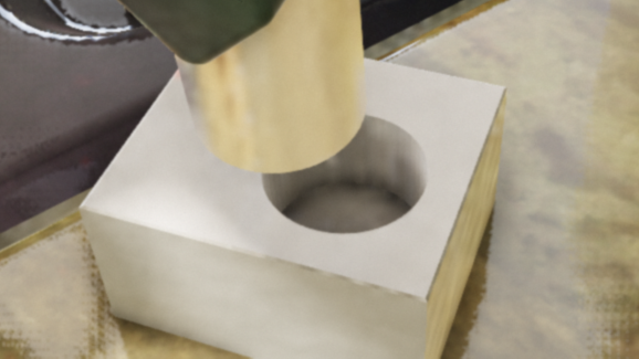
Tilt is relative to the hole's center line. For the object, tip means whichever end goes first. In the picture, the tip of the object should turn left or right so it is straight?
left
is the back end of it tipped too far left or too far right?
left
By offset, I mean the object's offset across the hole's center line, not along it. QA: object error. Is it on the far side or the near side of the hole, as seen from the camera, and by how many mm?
Near side, 17 mm
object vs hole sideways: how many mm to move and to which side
12 mm, right
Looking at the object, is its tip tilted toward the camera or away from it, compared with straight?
away
